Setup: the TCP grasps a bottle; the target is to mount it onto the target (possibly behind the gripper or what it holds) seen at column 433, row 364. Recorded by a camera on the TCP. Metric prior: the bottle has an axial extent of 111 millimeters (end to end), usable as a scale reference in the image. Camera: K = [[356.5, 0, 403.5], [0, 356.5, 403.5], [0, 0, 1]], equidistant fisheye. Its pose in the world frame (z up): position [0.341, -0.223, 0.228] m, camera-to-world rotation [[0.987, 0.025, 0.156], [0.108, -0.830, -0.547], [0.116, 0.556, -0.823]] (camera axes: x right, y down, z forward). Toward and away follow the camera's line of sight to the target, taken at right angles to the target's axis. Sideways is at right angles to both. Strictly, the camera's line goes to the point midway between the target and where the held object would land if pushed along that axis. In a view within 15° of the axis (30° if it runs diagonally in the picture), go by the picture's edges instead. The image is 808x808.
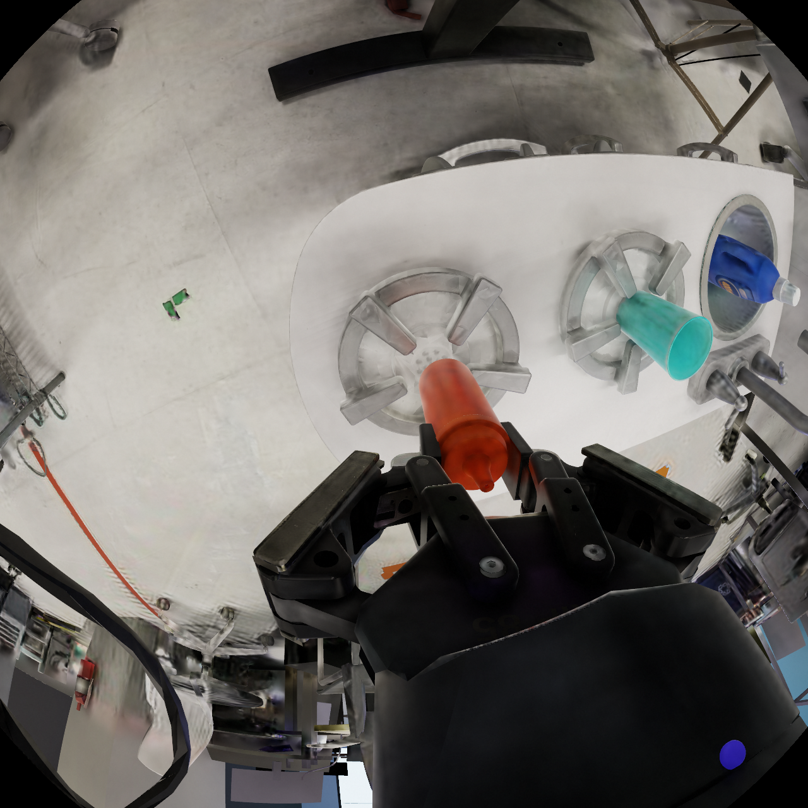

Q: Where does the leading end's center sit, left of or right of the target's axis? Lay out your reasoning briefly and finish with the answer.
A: Leading end at (446, 384), target at (433, 364)
Gap along the axis ≈ 23.7 mm
Pushed straight on, it lands at (438, 367)
Its miss has a component of 4.2 px right
Scale that way ≈ 1.43 px/mm
Offset = 4.2 / 1.43 = 2.9 mm
Answer: right
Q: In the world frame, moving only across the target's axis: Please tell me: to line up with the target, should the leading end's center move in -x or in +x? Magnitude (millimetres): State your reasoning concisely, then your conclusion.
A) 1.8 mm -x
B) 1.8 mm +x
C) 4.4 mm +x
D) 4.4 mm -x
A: Move right ≈ -2.9 mm, along [0.88, 0.48, 0.00]
Move away from the camera ≈ -3.9 mm, along [0.48, -0.88, 0.00]
x: -2.9 × 0.88 + -3.9 × 0.48 = -4.4 mm
Answer: D
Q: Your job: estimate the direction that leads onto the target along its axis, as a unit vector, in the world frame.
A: [0.00, 0.00, -1.00]
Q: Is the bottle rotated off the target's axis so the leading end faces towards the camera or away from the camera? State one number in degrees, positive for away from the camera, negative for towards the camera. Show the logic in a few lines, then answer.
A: If it were straight, the bottle would be seen about 34° from end-on
It's seen about 21° from end-on
Its back end leans 34 - 21 = 13° towards the camera, so its leading end points away from the camera
Answer: 13
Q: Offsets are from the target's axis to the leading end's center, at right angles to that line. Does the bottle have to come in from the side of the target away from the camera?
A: Yes
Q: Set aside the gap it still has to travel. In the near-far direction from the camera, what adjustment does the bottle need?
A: Move it nearer the camera.
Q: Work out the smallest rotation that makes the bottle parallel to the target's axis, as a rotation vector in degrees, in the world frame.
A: [11, 6, 0]
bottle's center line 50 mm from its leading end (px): (459, 416)
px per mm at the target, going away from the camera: 1.2
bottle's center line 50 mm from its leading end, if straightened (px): (465, 432)
